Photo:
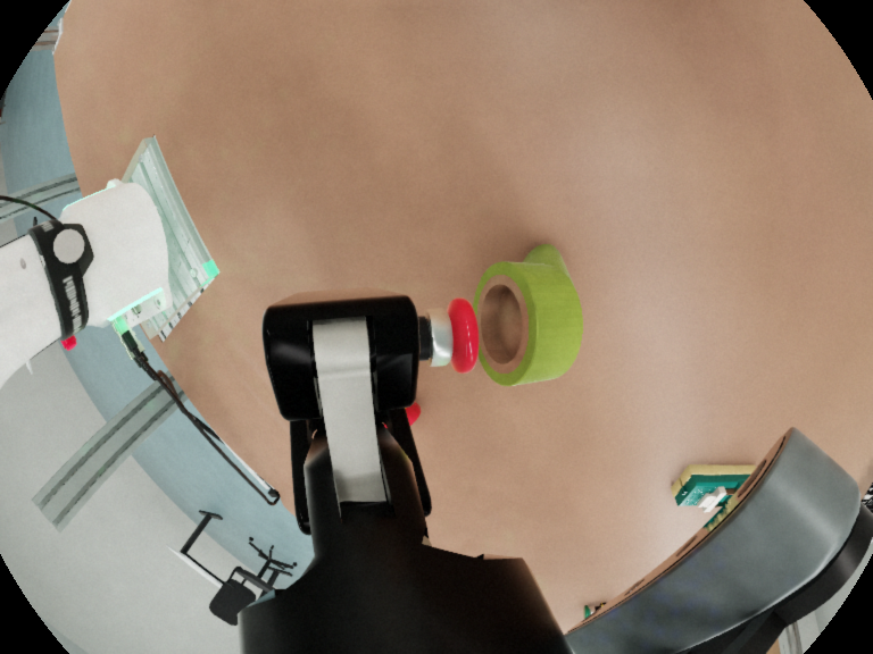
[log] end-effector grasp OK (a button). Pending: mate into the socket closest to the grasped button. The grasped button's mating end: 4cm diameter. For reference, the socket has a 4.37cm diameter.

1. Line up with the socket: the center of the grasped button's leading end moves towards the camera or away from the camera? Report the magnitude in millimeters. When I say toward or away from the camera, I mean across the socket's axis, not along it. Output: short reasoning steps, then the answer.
Leading end at (469, 335), socket at (499, 324)
Gap along the axis ≈ 17.1 mm
Pushed straight in, it lands at (497, 333)
Its miss has a component of 2.8 px away from the camera
Scale that way ≈ 0.93 px/mm
Offset = 2.8 / 0.93 = 3.0 mm
Answer: Towards, 3.0 mm

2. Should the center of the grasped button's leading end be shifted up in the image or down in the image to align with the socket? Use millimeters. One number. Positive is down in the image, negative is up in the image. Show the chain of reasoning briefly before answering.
Leading end at (469, 335), socket at (499, 324)
Gap along the axis ≈ 17.1 mm
Pushed straight in, it lands at (497, 333)
Its miss has a component of 8.8 px down in the image
Scale that way ≈ 1.82 px/mm
Offset = 8.8 / 1.82 = 4.8 mm
Answer: -4.8

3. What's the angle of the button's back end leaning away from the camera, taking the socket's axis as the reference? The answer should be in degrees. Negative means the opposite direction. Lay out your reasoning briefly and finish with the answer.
If it were straight, the button would be seen about 64° from end-on
It's seen about 72° from end-on
Its back end leans 72 - 64 = 8° away from the camera, so its leading end points towards the camera
Answer: +8

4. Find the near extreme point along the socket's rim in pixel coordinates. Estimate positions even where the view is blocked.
(522, 322)

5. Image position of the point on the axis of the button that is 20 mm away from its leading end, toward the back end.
(432, 337)

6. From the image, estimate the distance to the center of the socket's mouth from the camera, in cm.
18.6 cm

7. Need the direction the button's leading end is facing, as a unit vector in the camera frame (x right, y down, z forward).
[0.97, -0.06, 0.22]

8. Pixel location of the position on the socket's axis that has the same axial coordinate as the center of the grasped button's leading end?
(471, 325)

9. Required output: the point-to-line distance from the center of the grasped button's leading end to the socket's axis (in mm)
5.7 mm
